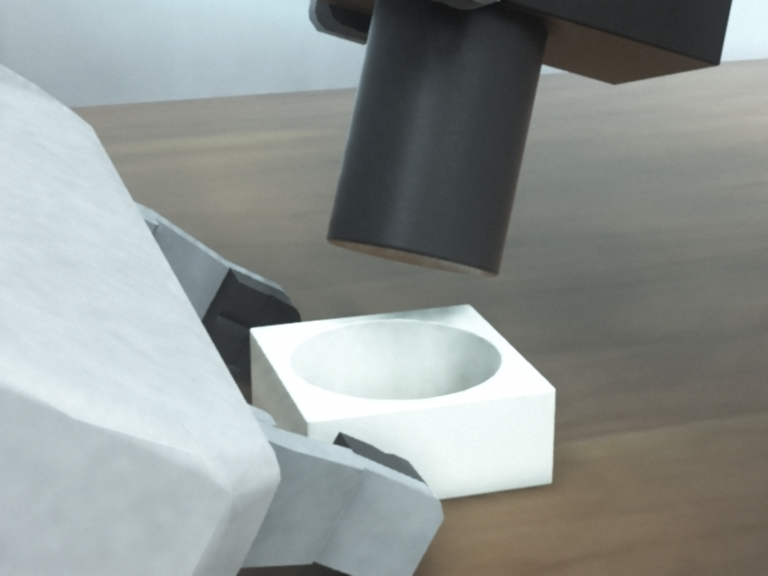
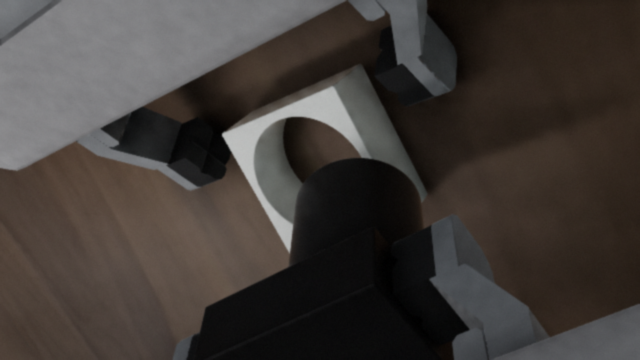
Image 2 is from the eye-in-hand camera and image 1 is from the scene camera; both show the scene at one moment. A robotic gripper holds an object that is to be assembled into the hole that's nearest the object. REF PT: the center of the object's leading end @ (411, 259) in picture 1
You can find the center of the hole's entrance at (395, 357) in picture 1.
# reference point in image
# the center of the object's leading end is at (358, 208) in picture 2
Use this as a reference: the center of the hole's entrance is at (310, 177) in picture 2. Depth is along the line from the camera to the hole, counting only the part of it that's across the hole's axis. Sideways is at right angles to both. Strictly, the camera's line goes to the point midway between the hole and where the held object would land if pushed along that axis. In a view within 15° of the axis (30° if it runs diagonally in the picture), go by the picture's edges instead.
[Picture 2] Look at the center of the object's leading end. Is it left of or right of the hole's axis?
right

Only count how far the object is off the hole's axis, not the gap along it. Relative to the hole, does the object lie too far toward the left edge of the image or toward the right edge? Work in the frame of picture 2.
It lies too far toward the right edge.

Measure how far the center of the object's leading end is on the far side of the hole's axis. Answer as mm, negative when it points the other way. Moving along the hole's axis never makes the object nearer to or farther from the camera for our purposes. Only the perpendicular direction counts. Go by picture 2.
-14.5

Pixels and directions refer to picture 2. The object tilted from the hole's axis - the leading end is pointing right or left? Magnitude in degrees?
23° left

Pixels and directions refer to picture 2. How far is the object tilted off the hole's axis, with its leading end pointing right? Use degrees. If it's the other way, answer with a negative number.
-23
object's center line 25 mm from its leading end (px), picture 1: (436, 139)
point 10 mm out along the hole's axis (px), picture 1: (395, 308)
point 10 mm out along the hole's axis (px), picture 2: (294, 192)
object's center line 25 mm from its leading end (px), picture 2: (357, 268)
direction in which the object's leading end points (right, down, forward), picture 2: [0.04, -0.59, 0.80]
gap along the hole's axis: 12.6 mm
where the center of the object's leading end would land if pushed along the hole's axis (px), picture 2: (375, 188)
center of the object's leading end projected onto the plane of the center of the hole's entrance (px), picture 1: (411, 317)

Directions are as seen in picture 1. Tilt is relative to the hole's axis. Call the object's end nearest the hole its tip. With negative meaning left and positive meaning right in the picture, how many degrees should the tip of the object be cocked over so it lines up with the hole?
12°

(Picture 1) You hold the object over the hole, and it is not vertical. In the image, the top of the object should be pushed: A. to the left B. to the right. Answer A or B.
A
